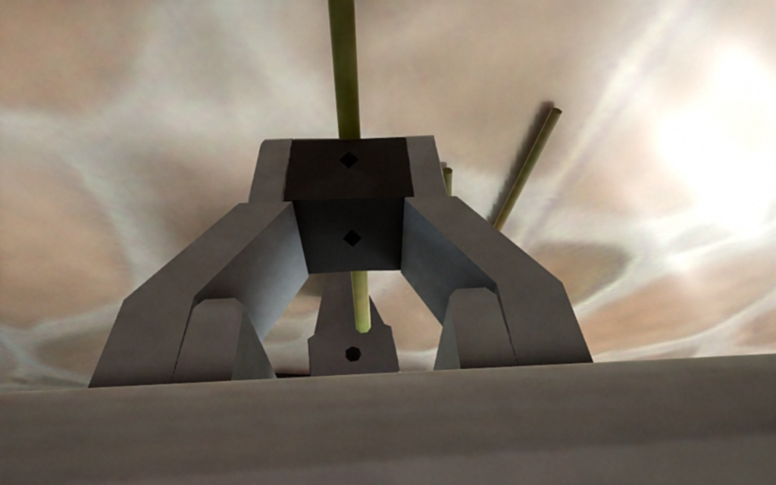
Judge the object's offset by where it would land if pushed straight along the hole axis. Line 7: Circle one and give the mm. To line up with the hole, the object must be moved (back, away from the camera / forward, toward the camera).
Back, away from the camera, 2.8 mm
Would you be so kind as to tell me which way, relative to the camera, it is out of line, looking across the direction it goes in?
Toward the camera
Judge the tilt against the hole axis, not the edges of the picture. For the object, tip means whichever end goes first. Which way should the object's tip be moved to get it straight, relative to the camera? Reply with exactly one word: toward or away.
away
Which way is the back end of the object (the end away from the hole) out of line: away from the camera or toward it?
Away from the camera
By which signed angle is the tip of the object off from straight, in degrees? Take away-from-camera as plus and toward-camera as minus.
-5°
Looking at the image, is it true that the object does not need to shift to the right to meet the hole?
Yes
